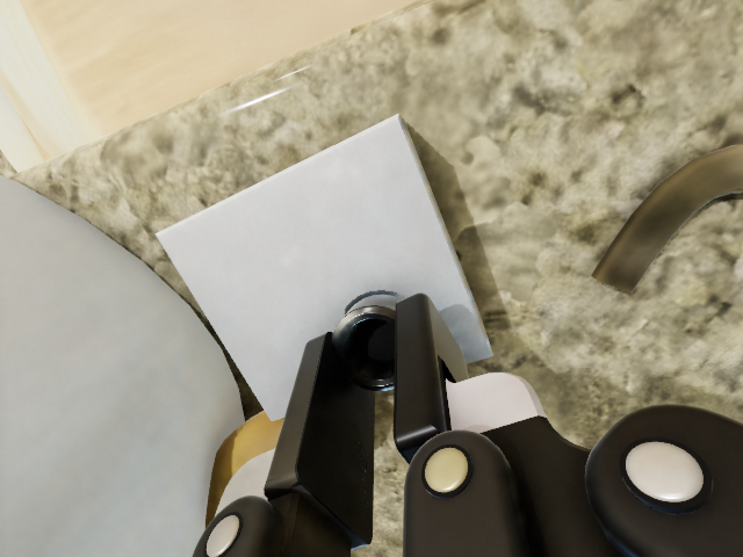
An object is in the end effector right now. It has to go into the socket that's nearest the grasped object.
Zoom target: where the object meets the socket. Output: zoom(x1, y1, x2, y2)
zoom(290, 210, 460, 380)
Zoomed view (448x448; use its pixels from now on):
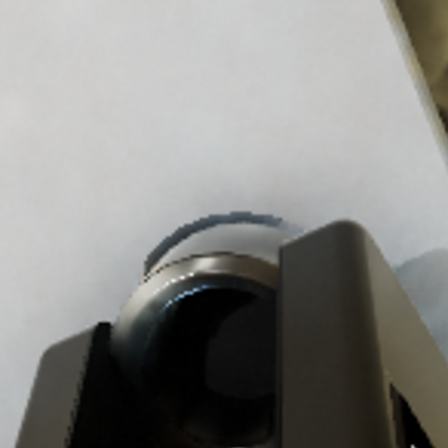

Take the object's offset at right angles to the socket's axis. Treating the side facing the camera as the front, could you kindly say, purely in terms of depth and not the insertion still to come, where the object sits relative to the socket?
In front of it

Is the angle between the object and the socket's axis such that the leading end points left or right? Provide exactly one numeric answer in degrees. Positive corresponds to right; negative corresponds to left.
6

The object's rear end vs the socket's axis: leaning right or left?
Left

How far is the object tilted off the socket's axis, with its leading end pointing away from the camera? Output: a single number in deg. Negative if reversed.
8

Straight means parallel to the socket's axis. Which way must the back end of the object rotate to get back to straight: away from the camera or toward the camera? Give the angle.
Away from the camera, 8°

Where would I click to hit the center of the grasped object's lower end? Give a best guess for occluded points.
(245, 323)

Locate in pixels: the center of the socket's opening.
(244, 317)

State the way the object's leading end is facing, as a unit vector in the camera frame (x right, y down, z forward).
[0.21, -0.18, 0.96]

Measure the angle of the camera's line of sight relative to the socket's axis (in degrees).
29°

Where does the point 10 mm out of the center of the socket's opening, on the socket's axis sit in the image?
(233, 367)

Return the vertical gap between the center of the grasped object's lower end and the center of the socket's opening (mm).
9 mm

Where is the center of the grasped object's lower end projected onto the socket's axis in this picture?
(234, 363)

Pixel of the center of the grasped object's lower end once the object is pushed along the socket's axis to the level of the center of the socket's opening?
(254, 281)
